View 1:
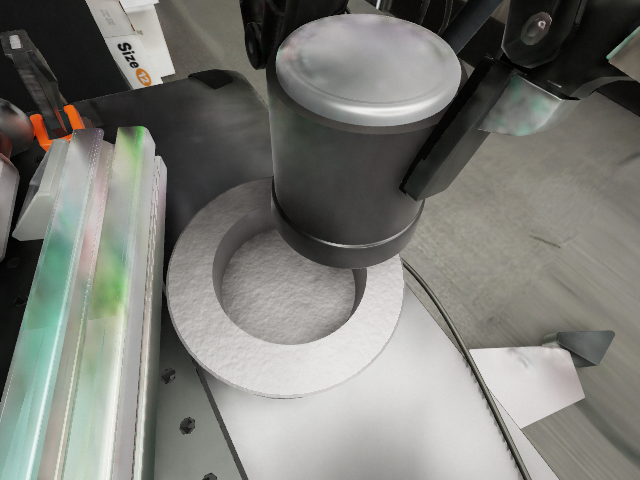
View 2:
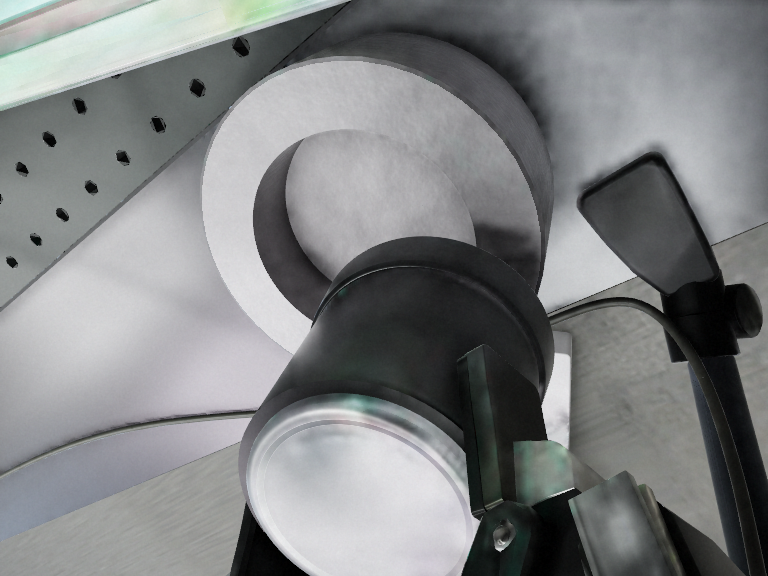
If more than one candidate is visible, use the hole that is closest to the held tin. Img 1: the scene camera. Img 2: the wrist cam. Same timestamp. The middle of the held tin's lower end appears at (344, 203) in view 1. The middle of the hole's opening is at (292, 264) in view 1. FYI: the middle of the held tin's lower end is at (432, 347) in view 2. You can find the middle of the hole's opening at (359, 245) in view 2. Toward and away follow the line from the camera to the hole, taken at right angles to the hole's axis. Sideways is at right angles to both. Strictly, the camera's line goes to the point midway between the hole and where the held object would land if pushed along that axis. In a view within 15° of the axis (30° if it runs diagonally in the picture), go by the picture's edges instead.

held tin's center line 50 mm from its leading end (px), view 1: (357, 117)
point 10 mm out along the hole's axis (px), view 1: (292, 256)
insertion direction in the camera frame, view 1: [-0.12, 0.49, 0.86]
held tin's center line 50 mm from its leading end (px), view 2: (390, 447)
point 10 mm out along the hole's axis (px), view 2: (349, 259)
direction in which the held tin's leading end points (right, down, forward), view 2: [0.27, -0.41, 0.87]
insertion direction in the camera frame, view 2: [0.29, -0.49, 0.82]
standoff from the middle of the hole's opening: 18.2 mm
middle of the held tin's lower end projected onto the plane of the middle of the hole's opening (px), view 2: (443, 316)
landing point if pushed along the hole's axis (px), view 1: (338, 222)
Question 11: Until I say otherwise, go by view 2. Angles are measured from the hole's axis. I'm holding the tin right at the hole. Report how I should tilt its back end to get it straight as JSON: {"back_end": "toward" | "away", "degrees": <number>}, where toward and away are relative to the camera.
{"back_end": "away", "degrees": 5.6}
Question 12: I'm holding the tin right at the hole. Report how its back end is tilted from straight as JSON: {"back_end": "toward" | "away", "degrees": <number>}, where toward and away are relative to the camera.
{"back_end": "toward", "degrees": 5.6}
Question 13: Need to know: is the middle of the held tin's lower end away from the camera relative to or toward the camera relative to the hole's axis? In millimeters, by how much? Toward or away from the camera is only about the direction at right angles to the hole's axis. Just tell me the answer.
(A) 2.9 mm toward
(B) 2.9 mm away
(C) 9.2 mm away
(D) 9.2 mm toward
C
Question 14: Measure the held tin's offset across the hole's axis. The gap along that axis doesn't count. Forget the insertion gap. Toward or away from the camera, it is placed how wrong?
Too far away from the camera
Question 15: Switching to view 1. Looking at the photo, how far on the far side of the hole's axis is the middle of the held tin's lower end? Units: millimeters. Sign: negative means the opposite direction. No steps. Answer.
32.1
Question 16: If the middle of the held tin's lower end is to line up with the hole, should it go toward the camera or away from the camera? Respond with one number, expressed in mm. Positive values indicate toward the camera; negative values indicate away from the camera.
32.1
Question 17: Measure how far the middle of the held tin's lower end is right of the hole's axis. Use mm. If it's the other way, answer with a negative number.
19.3
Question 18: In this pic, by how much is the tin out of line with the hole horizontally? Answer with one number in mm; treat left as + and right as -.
-19.3 mm
